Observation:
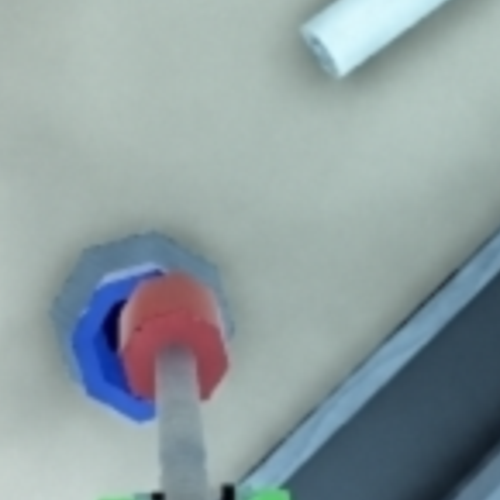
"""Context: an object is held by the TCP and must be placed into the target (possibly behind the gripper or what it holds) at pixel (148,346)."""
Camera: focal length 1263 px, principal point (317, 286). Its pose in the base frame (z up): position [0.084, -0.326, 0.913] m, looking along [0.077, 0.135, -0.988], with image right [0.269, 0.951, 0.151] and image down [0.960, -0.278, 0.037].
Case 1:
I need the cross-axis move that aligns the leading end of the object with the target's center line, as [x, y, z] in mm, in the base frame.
[5.8, -5.7, 0.0]

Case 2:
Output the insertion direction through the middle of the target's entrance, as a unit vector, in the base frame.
[0.00, 0.00, -1.00]

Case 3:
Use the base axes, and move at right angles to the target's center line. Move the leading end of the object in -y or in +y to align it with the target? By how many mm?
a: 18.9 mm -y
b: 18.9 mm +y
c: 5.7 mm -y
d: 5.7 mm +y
c

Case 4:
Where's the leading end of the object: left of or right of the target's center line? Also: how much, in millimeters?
Right, 3.9 mm

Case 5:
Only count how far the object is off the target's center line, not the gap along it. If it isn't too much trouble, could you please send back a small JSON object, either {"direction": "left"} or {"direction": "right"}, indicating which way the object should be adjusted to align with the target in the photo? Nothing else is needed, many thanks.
{"direction": "left"}

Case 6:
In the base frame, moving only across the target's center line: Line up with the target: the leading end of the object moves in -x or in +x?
+x

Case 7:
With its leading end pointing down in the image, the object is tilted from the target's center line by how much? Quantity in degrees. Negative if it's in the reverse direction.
-17.1

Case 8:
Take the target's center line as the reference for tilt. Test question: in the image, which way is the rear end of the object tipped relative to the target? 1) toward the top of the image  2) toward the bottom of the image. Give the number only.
2

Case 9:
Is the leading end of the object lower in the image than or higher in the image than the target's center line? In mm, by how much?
Higher, 7.2 mm

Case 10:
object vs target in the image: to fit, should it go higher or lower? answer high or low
low

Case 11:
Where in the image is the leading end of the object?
(171, 318)

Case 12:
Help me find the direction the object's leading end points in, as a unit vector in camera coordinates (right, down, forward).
[-0.13, -0.33, 0.93]

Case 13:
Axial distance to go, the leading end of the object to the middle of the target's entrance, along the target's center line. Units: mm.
Can't tell exactly from nearly end-on: probably 0 to 27 mm. A look from the side would help.

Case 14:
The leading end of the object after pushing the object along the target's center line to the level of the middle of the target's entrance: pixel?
(167, 311)
